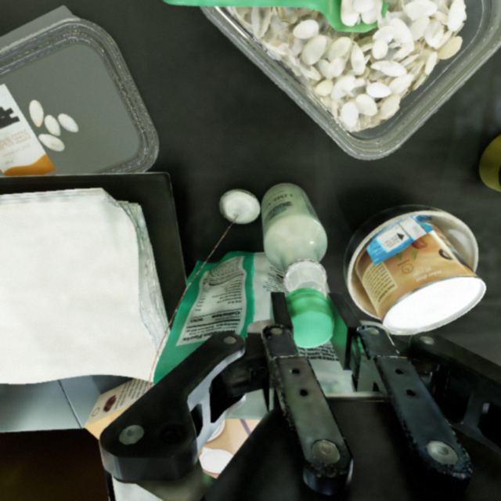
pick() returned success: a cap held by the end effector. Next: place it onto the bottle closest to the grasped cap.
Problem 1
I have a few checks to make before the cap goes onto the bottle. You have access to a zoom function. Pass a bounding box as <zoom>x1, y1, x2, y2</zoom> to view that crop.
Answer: <zoom>270, 250, 370, 350</zoom>
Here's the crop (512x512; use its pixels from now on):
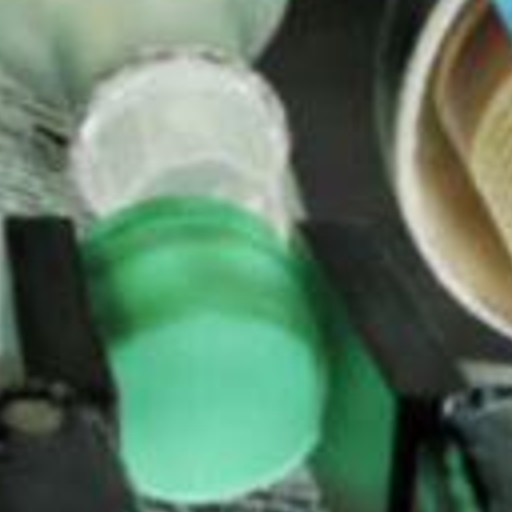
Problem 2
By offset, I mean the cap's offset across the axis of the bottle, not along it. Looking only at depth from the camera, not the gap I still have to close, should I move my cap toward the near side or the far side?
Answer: Toward the far side.
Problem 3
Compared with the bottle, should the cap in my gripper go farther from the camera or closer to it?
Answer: It should go farther from the camera.
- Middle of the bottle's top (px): (198, 227)
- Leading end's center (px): (174, 292)
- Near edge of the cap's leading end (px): (149, 196)
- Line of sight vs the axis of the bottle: 35°
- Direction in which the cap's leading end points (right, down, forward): [-0.01, -0.47, 0.88]
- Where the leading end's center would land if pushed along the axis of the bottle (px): (157, 219)
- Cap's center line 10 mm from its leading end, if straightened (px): (189, 352)
